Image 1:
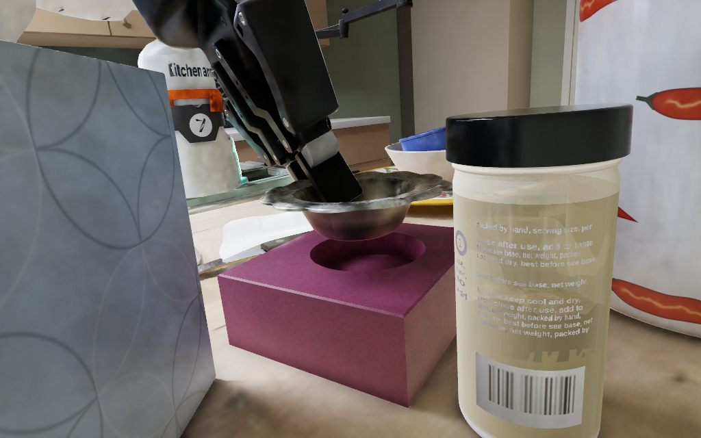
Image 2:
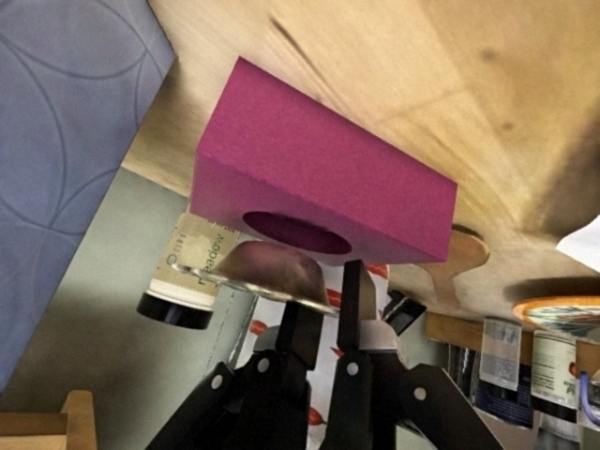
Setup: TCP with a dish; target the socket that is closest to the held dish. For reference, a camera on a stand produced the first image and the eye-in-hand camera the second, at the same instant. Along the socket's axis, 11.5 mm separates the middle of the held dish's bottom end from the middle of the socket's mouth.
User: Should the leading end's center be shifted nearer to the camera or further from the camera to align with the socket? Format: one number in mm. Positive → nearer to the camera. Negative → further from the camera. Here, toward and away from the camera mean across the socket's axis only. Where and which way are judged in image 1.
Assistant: -4

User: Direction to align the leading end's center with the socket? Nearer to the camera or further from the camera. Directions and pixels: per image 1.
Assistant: Further

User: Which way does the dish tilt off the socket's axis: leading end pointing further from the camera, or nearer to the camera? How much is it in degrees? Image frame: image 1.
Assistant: 1° nearer

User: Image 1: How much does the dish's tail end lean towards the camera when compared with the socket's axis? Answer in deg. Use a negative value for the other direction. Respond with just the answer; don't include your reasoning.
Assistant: -1

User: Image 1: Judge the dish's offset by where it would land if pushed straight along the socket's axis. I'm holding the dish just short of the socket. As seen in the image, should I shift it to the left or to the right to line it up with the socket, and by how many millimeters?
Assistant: To the right, 4 mm
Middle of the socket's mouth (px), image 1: (367, 248)
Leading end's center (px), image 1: (358, 231)
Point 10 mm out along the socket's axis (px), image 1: (365, 231)
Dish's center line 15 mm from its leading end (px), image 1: (356, 202)
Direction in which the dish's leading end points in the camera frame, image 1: [0.08, 0.96, 0.25]
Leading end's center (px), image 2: (281, 252)
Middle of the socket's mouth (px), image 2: (296, 235)
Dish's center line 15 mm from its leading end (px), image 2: (273, 280)
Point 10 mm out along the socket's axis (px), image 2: (290, 252)
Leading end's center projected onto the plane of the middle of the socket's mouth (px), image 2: (288, 231)
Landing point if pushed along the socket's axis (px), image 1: (360, 251)
